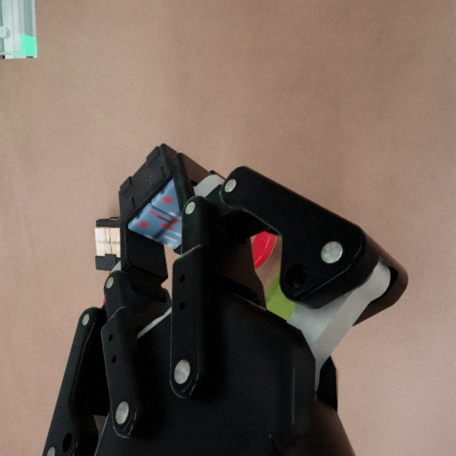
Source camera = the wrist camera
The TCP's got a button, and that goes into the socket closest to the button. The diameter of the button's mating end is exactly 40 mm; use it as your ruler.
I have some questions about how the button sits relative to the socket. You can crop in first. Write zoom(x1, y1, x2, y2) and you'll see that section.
zoom(110, 110, 360, 360)
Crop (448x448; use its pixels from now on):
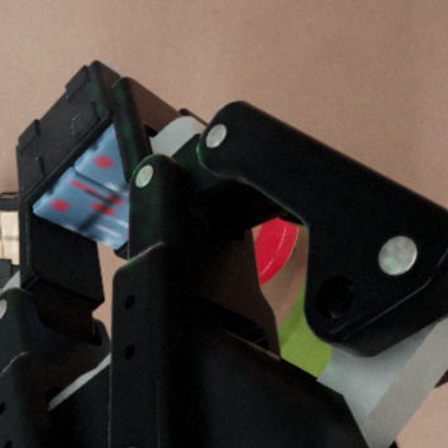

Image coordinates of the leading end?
(255, 238)

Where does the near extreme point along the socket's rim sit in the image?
(279, 310)

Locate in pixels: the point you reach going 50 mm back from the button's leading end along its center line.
(145, 178)

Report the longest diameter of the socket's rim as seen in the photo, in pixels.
129 px

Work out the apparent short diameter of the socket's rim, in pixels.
61 px

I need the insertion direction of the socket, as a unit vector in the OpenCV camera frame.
[0.79, 0.50, 0.36]

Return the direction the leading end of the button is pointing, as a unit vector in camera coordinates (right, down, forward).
[0.67, 0.37, 0.64]

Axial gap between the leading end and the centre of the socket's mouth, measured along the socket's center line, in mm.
9.4 mm

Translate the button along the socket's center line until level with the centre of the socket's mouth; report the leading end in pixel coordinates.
(276, 251)

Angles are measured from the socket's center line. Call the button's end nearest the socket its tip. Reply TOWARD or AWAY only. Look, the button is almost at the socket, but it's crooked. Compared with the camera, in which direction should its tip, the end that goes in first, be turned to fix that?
TOWARD

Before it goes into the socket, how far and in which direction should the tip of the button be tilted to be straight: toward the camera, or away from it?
19° toward the camera

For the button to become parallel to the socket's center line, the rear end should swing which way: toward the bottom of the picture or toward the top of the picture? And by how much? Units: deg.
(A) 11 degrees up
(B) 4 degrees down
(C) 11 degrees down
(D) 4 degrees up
D

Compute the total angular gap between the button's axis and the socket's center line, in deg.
19 degrees
